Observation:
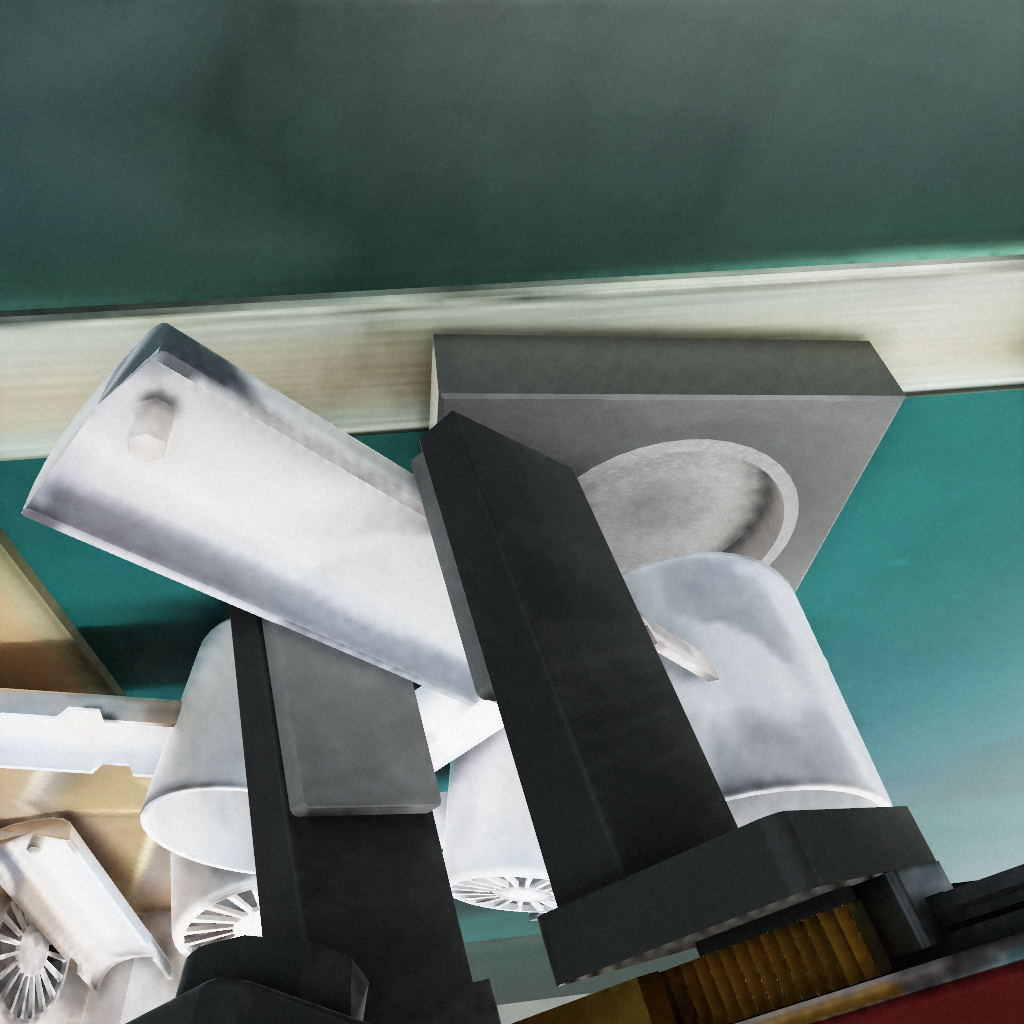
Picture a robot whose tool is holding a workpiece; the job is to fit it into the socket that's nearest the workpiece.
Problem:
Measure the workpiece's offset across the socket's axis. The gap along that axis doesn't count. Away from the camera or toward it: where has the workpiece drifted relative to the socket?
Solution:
Away from it

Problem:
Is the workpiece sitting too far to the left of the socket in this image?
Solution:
Yes
